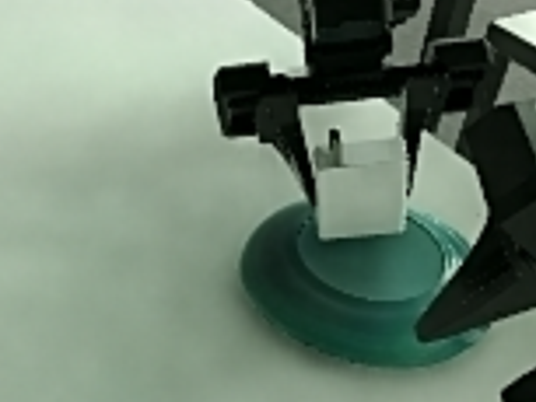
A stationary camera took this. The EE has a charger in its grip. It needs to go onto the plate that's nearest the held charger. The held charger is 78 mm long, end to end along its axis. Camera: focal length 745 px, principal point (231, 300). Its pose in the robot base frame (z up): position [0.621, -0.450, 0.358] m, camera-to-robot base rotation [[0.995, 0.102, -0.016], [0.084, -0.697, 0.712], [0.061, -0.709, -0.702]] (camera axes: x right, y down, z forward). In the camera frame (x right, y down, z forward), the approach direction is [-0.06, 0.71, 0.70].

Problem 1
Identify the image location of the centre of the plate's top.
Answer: (368, 250)
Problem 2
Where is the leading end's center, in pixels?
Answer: (359, 223)
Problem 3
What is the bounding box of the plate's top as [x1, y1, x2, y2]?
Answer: [287, 200, 450, 307]
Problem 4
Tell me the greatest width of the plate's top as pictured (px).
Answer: 165
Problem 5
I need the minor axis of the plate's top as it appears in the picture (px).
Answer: 103
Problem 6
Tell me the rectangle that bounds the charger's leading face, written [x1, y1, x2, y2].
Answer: [315, 207, 404, 240]
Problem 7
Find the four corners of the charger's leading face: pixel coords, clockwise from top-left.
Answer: (315, 215), (398, 207), (404, 232), (319, 240)
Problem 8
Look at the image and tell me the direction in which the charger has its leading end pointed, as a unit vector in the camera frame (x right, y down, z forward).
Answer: [0.12, 0.66, 0.74]
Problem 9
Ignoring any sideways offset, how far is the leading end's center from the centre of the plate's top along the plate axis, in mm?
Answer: Can't tell exactly at this size: about 0 to 53 mm. A closer look would help.
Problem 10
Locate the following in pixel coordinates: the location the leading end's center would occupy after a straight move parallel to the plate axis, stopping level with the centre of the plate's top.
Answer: (356, 234)
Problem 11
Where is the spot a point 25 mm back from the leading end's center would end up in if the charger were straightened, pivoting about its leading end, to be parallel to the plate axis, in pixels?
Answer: (366, 195)
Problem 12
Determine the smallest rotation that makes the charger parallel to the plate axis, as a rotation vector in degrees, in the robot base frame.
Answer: [-5, 10, 0]
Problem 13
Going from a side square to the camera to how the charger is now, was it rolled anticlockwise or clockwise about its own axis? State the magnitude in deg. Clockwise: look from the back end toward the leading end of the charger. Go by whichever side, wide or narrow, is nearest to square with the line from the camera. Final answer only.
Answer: 8° anticlockwise
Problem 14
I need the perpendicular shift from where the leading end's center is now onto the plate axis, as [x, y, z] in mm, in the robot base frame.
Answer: [7.5, -16.4, 0.0]
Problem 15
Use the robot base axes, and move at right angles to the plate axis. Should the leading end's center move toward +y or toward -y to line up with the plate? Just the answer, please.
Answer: -y
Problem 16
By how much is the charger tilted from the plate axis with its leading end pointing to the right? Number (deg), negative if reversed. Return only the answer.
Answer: 9
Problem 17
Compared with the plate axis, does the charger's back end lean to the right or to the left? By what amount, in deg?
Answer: 9° left
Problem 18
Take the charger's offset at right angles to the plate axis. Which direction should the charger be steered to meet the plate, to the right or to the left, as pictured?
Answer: It should be steered to the right.
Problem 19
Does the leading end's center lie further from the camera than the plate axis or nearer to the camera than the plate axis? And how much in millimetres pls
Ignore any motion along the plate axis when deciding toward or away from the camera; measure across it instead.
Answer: Unclear from this view: somewhere between 1.0 mm further and 18.0 mm further. A closer look or another angle would help.
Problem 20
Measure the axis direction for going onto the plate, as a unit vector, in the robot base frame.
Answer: [0.00, 0.00, -1.00]
